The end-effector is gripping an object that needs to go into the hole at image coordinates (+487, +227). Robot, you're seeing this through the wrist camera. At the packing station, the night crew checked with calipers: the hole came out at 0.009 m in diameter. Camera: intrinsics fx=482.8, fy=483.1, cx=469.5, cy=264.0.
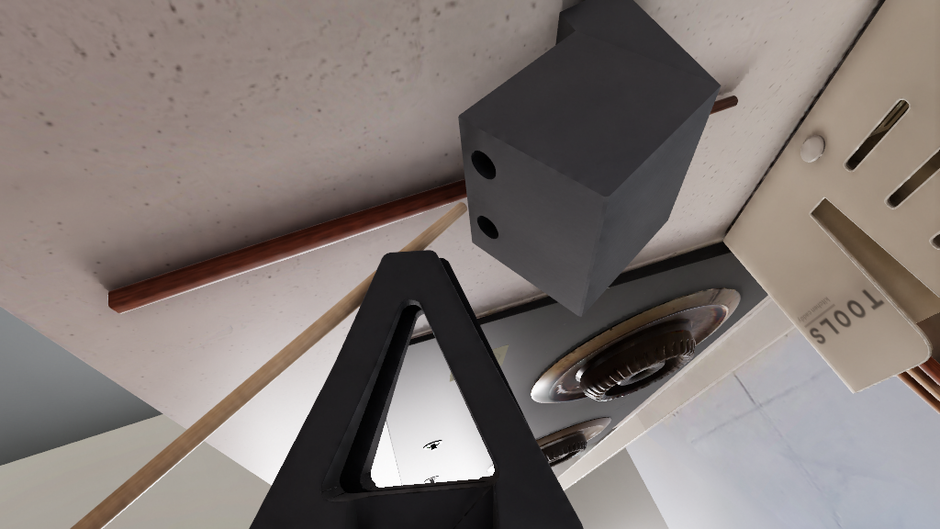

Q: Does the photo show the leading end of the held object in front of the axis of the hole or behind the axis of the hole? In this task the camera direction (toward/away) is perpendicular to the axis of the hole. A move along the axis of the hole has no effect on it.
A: in front
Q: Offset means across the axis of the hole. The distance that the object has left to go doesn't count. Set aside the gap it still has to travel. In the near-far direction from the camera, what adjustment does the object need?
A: Move it farther from the camera.
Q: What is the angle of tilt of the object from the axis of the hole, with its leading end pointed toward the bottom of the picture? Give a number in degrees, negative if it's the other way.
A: 0
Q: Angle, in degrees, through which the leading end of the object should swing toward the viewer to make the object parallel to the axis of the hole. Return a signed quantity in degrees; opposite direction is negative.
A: -8
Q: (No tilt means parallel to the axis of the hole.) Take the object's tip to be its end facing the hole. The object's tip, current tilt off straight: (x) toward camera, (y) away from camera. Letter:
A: x
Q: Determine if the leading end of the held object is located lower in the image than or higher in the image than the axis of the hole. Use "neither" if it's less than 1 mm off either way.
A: higher
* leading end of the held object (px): [464, 205]
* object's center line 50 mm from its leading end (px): [329, 320]
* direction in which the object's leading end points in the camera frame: [0.72, -0.65, 0.25]
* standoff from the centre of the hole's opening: 5 mm
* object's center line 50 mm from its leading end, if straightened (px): [329, 318]
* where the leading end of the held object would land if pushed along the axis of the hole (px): [475, 196]
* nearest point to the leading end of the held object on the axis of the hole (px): [477, 236]
